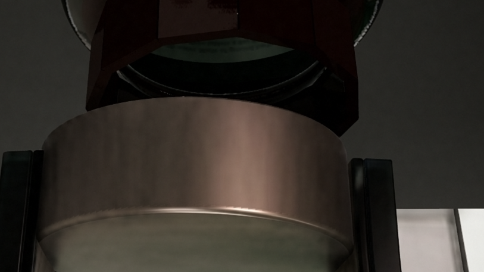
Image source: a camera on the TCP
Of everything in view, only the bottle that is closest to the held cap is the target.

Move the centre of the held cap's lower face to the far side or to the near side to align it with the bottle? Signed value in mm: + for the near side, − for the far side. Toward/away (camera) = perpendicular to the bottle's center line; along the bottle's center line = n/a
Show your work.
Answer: Leading end at [192, 163], bottle at [222, 114]
Gap along the axis ≈ 6.4 mm
Pushed straight on, it lands at [193, 133]
Its miss has a component of 18.6 px to the far side
Scale that way ≈ 2.83 px/mm
Offset = 18.6 / 2.83 = 6.6 mm
Final answer: 6.6
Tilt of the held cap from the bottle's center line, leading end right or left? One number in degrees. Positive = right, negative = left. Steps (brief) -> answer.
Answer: Leading end at [192, 163]
10 mm back along its center line: [192, 216]
If it were straight, that would be at [192, 214]
The difference has a component of 0.4 px left
At about 5.71 px/mm, that's 0.4 / 5.71 = 0.1 mm
Its rear end leans asin(0.1 / 10) = 1° that way, so its leading end points right
Final answer: 1
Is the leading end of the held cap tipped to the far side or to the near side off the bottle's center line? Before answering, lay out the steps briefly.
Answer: If it were straight, the held cap would be seen about 62° from end-on
It's seen about 68° from end-on
Its rear end leans 68 - 62 = 6° to the far side, so its leading end points to the near side
Final answer: near side
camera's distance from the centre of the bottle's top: 13.5 cm
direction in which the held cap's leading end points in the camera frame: [0.02, -0.92, 0.39]
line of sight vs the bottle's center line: 58 degrees
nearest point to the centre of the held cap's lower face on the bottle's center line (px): [223, 145]
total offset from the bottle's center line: 8.5 mm
